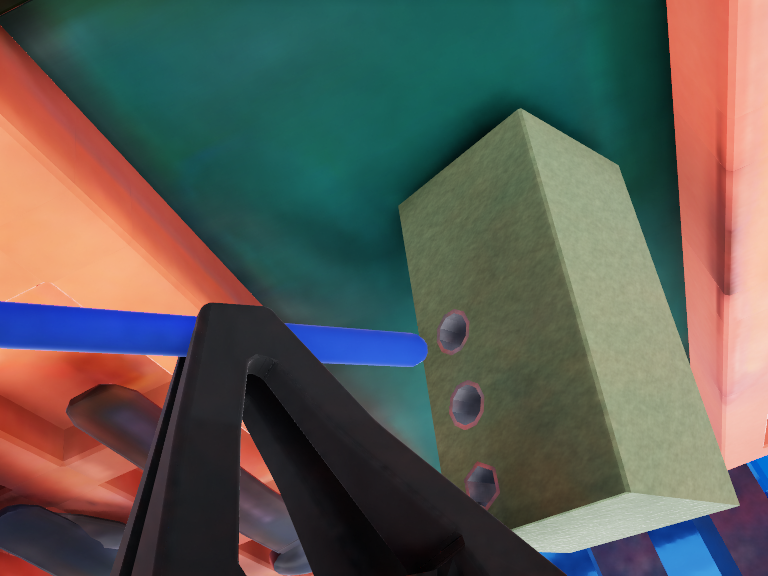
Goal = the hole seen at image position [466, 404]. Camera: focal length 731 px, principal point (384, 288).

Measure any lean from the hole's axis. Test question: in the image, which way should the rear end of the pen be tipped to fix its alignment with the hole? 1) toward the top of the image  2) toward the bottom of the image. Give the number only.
1
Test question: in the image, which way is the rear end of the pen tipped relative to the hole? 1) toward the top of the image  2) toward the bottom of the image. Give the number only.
2
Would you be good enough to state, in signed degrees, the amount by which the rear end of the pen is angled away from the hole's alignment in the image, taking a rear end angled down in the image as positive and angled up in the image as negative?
+8.2°
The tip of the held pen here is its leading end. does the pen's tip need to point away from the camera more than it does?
yes
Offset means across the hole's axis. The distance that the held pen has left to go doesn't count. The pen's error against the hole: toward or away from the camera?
Away
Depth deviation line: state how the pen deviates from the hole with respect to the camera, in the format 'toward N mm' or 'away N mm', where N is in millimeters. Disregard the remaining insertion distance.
away 5.7 mm
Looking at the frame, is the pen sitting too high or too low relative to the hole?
Too high
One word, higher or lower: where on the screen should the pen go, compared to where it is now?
lower
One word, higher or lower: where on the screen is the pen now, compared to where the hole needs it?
higher
